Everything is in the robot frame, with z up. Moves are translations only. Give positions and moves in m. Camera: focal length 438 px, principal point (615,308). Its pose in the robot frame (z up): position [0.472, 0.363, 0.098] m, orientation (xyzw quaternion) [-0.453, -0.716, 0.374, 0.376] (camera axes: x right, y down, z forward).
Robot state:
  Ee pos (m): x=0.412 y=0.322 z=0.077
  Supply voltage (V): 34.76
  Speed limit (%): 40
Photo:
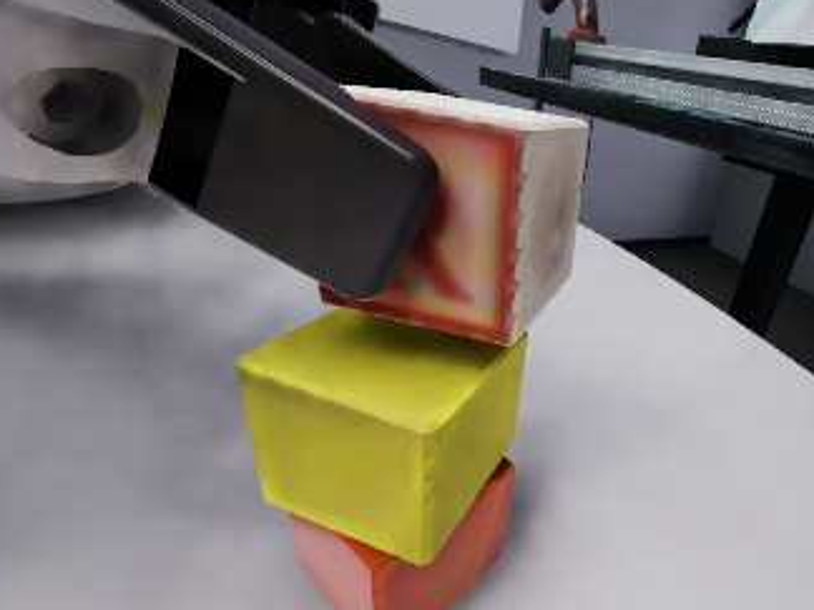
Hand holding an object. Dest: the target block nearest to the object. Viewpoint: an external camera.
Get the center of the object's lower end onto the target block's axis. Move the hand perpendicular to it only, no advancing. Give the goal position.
x=0.422 y=0.318 z=0.077
